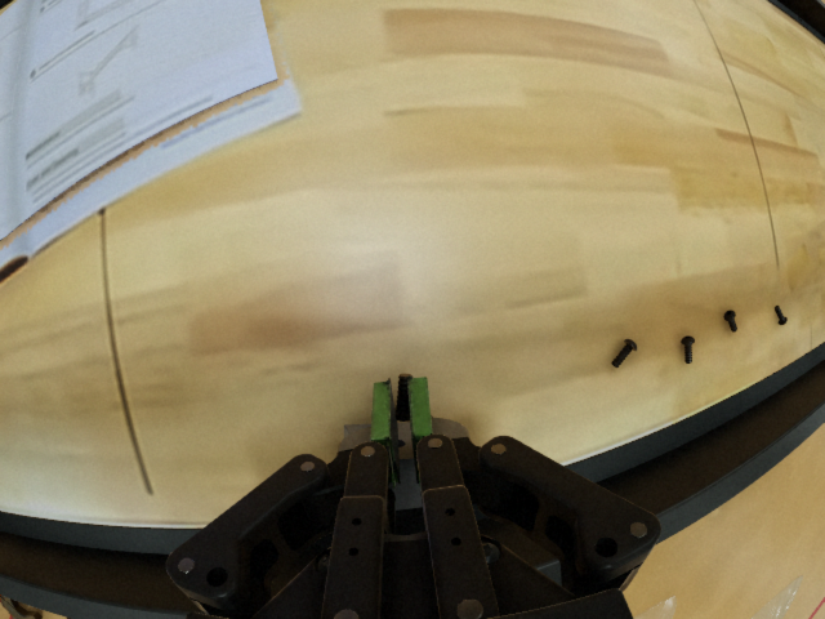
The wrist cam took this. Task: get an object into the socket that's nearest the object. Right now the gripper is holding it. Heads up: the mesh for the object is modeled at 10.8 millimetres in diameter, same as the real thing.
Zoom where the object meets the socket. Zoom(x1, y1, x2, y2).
zoom(340, 350, 490, 500)
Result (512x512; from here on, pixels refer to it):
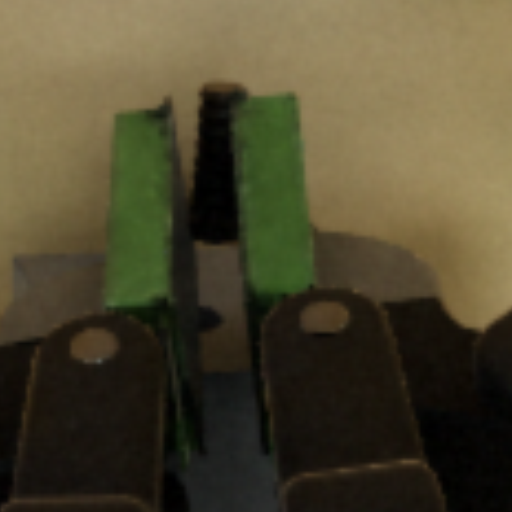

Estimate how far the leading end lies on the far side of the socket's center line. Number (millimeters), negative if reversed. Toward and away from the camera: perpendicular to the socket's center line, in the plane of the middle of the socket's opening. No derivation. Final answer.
-7.4

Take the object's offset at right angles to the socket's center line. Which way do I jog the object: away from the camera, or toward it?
away

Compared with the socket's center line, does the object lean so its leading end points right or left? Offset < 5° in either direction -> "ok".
ok

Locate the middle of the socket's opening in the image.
[174, 317]

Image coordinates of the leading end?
[211, 236]

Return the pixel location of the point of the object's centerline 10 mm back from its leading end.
[218, 161]

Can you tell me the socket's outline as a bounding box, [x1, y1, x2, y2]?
[126, 302, 222, 334]

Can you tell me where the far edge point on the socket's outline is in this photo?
[176, 302]

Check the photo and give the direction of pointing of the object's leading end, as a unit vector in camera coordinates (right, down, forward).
[-0.08, 0.99, 0.11]

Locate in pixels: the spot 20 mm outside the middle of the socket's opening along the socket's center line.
[180, 171]

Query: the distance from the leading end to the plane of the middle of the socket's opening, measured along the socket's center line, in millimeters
13.6

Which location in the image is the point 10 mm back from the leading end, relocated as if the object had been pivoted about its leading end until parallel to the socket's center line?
[215, 158]

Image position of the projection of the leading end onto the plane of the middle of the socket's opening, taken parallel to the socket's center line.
[207, 338]

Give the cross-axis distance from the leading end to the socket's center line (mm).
8.5
